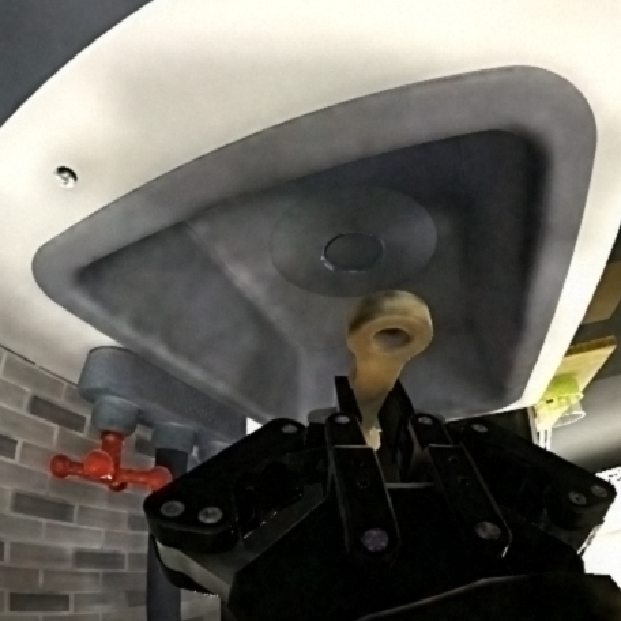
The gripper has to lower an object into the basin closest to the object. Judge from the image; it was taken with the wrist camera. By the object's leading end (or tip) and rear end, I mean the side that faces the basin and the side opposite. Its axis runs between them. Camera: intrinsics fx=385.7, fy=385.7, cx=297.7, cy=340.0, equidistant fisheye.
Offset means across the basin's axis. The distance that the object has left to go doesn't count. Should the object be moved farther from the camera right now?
No

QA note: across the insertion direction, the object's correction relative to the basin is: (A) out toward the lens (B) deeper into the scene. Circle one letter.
A

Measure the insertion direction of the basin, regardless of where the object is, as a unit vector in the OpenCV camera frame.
[0.00, -0.88, 0.47]

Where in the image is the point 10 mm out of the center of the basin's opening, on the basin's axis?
(361, 385)

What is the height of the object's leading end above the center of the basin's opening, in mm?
14.7 mm

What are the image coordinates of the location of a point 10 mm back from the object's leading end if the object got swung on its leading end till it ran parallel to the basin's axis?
(364, 421)

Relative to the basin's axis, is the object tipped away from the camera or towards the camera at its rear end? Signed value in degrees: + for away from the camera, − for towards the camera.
-8

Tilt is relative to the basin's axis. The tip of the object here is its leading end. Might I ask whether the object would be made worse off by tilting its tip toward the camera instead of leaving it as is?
No

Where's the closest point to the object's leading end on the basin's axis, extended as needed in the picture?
(362, 394)

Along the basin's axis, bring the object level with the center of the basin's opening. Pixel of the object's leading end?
(361, 374)

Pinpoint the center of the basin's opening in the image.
(360, 366)

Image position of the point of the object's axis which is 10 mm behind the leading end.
(364, 420)
